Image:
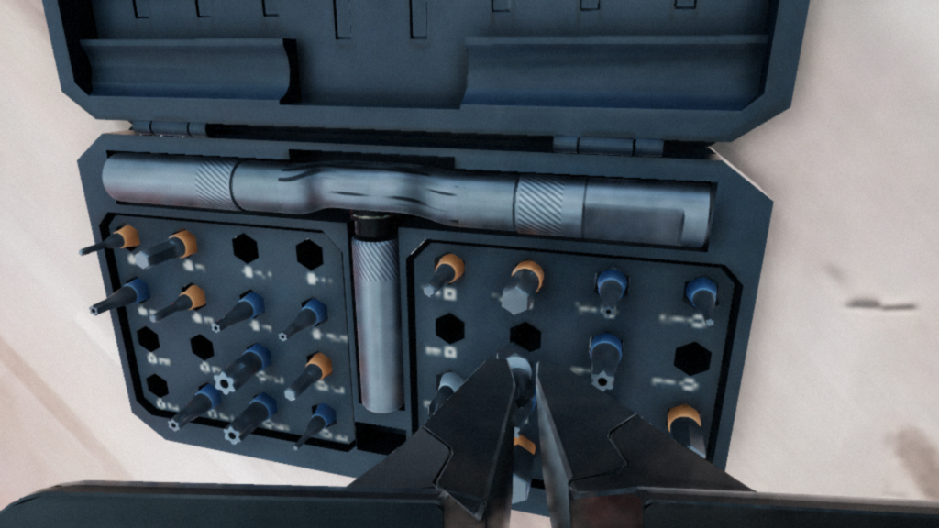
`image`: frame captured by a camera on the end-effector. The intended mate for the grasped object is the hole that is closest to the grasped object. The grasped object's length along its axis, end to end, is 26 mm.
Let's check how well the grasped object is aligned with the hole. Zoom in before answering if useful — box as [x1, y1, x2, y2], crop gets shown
[430, 260, 620, 450]
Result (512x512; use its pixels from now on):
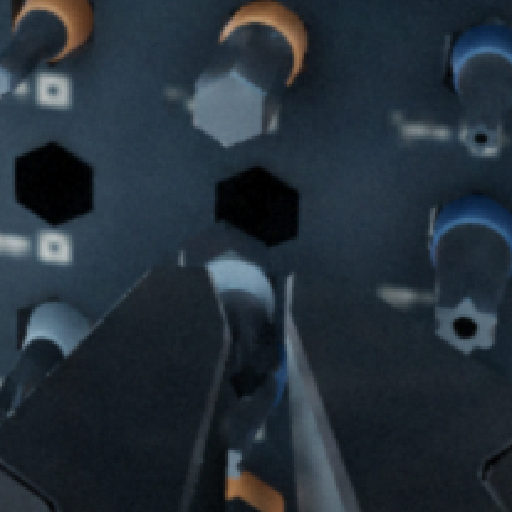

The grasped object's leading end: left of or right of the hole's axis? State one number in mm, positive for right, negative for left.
-0.9

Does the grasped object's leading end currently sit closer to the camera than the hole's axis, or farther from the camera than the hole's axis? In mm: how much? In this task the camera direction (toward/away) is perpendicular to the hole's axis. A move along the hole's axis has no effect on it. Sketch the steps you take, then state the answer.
Leading end at (221, 264), hole at (257, 209)
Gap along the axis ≈ 13.7 mm
Pushed straight in, it lands at (254, 188)
Its miss has a component of 18.1 px closer to the camera
Scale that way ≈ 10.59 px/mm
Offset = 18.1 / 10.59 = 1.7 mm
Final answer: 1.7 mm closer

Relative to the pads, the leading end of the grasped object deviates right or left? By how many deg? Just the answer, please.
1° left

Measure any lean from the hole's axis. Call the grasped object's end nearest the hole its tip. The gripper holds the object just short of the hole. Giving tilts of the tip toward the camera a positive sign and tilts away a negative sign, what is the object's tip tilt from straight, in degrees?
-17°

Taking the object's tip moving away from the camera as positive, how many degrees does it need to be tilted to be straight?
-17°

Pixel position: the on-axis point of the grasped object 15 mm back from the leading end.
(235, 325)

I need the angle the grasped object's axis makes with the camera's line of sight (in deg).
16

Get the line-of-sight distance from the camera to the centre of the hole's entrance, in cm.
13.3 cm

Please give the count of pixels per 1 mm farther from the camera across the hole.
10.5

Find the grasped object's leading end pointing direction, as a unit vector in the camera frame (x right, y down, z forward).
[0.01, -0.11, 0.99]

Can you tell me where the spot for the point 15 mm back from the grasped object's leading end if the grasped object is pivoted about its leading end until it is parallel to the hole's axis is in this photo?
(177, 368)
